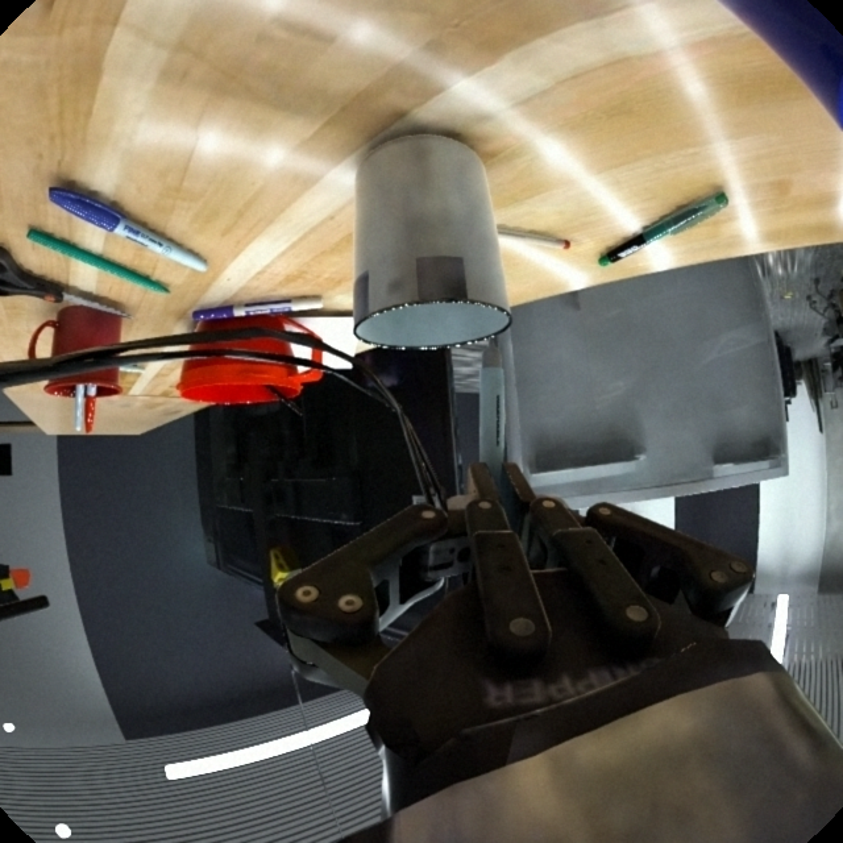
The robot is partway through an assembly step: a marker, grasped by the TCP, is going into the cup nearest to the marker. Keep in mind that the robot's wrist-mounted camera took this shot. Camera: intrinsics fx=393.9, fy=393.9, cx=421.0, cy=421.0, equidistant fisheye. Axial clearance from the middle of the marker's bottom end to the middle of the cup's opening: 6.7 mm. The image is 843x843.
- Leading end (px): [491, 338]
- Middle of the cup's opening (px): [432, 329]
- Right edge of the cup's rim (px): [509, 323]
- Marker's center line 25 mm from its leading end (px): [491, 392]
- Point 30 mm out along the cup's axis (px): [437, 394]
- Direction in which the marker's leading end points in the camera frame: [0.02, -0.99, 0.11]
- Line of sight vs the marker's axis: 71.7°
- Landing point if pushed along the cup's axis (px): [489, 324]
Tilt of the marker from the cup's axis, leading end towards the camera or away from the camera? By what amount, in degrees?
3.0° away
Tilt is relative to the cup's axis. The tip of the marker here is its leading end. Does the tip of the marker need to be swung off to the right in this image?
No.
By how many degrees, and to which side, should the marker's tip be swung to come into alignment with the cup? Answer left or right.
4.7 degrees, left
